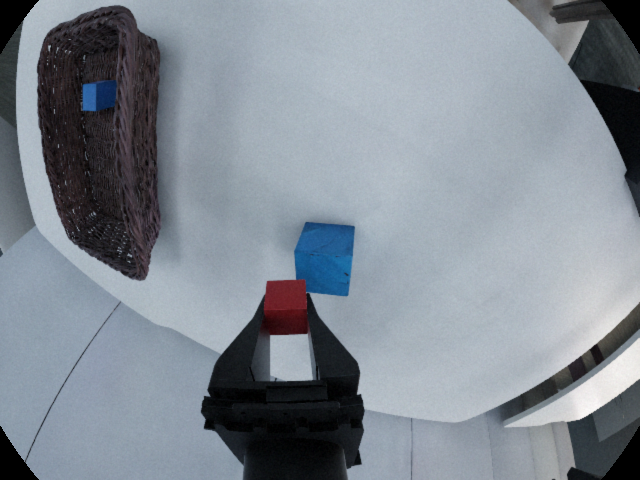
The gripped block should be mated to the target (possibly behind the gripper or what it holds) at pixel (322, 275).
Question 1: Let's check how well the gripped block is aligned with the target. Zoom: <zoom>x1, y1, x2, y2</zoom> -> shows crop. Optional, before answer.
<zoom>210, 160, 400, 350</zoom>
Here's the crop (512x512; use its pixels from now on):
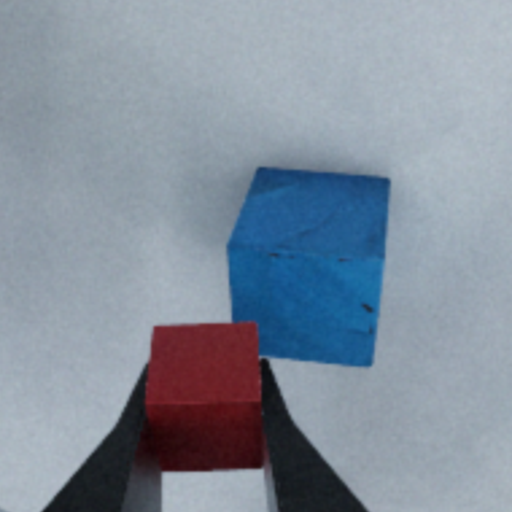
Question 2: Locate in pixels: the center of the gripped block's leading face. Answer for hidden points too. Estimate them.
[208, 360]
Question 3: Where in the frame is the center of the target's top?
[303, 311]
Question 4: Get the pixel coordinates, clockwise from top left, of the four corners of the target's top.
[224, 243], [385, 259], [373, 370], [233, 354]
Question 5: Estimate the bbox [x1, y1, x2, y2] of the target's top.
[224, 243, 385, 370]
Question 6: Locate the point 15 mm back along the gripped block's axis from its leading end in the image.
[208, 399]
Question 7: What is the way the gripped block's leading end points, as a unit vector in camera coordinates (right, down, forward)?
[-0.09, -0.56, 0.82]
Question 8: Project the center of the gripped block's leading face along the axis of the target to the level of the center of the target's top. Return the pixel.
[235, 280]
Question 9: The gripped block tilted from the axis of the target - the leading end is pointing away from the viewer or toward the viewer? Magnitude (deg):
3.5° away
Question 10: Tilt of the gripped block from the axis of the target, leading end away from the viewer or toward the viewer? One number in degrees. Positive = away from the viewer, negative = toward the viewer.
3.5
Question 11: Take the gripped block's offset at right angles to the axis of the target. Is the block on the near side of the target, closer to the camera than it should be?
Yes
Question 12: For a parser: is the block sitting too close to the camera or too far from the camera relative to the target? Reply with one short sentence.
It is too close to the camera.
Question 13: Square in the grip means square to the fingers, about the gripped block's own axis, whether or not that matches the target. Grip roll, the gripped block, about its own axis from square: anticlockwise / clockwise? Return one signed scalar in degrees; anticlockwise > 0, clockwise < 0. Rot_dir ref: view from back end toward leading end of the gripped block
-0.5
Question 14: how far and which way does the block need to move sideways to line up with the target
24 mm right
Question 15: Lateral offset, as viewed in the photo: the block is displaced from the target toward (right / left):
Left
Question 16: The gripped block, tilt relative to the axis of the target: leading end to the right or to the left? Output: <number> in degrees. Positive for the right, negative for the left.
-13.4
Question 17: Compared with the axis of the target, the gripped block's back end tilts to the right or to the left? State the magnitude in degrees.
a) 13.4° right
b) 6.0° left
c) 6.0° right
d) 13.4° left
a
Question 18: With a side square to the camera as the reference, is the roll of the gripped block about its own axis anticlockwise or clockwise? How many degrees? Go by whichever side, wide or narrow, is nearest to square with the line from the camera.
4.6° anticlockwise
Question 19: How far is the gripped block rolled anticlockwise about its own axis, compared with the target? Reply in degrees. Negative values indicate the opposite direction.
-0.4
